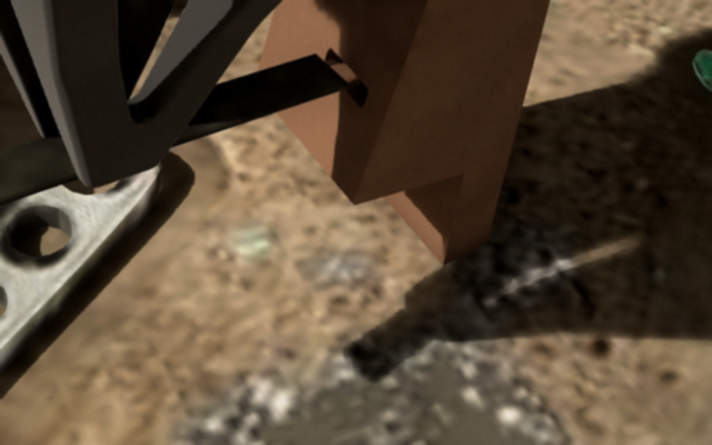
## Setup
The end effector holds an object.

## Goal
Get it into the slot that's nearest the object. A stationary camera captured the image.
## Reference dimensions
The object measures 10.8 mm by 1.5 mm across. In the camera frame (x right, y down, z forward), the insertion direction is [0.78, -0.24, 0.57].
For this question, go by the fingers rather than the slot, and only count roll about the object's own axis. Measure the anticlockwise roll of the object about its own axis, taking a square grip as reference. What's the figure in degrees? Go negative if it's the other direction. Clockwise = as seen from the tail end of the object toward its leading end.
0
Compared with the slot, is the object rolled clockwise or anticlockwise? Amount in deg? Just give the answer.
Anticlockwise, 2°
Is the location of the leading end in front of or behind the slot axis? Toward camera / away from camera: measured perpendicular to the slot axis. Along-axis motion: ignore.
In front
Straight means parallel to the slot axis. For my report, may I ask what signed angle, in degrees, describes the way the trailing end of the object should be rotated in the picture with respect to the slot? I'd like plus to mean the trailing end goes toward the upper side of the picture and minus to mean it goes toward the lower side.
+4°
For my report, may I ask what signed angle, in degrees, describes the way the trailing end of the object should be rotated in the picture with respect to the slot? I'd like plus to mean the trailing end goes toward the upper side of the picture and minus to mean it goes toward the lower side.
+4°
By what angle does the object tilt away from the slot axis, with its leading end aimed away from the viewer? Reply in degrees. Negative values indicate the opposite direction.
2
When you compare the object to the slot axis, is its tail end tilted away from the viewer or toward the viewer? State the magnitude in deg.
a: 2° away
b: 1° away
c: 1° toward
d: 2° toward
d
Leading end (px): (332, 70)
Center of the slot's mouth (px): (345, 77)
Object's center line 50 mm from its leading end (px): (113, 141)
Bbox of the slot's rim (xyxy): [322, 45, 369, 110]
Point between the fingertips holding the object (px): (99, 152)
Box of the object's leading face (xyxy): [314, 53, 350, 88]
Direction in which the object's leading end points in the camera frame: [0.74, -0.31, 0.60]
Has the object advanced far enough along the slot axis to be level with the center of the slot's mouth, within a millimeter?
No
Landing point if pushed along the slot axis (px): (359, 64)
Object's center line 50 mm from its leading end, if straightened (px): (101, 120)
